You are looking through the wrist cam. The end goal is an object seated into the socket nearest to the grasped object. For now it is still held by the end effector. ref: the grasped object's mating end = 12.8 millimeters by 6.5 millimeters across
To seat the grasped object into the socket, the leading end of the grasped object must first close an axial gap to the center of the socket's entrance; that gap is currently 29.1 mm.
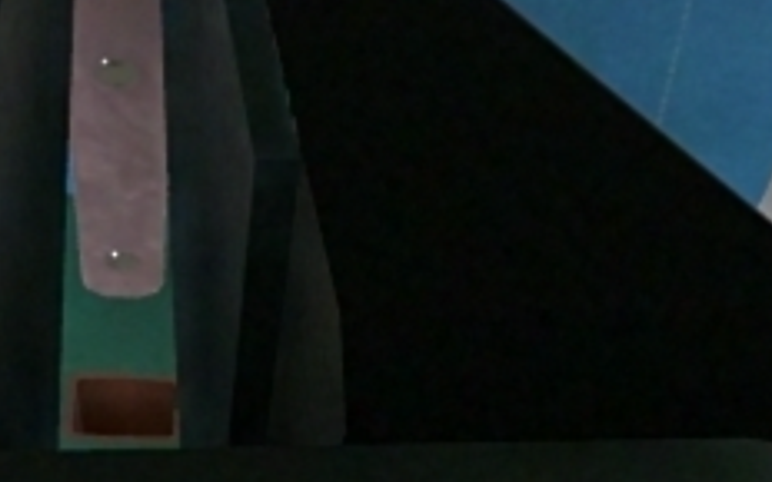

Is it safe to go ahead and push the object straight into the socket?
Not yet. Tilt the object's rear end 8° farther from the camera, pivoting on its leading end. Shift the object 5.2 mm closer to the camera. Then slide it straight in.
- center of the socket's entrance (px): [124, 407]
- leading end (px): [124, 280]
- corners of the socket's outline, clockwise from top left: [76, 377], [175, 380], [173, 438], [71, 434]
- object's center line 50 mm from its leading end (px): [117, 91]
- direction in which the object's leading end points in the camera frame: [0.01, 0.63, 0.78]
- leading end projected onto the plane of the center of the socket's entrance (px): [128, 380]
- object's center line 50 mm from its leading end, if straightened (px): [114, 51]
